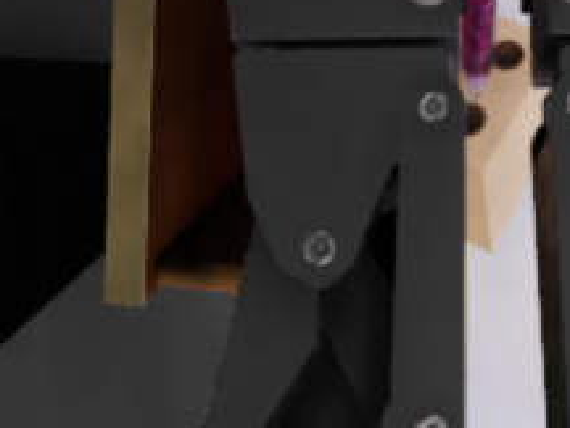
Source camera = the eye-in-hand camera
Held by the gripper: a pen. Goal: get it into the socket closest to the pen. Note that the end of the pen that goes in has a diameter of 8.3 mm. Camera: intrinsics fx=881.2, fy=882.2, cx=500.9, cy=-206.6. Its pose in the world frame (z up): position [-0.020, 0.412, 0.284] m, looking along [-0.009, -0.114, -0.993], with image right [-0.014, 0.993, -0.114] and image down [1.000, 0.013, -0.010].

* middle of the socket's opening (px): (466, 119)
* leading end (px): (476, 99)
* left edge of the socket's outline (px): (449, 121)
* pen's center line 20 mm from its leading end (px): (477, 50)
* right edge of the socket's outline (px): (483, 116)
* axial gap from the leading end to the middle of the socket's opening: 1.0 mm
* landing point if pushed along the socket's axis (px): (476, 101)
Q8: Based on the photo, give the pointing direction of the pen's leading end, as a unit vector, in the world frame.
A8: [0.79, -0.09, -0.60]
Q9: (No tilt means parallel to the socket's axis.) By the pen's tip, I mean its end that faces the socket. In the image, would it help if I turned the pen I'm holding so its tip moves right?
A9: Yes
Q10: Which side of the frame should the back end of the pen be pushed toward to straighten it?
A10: Left
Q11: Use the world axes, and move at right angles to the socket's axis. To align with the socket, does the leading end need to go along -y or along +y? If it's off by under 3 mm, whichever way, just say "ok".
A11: ok
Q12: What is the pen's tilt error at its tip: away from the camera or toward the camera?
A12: The tip is off by 3.1° away from the camera.
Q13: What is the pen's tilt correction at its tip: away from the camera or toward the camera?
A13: The tip needs 3.1° toward the camera.
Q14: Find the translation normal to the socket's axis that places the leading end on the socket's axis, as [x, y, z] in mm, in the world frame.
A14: [3.1, -2.0, 4.3]
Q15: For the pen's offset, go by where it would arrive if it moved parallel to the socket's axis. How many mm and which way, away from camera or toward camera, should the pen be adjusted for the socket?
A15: 4.7 mm toward the camera.
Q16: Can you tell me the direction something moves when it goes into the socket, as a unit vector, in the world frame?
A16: [0.82, 0.00, -0.58]
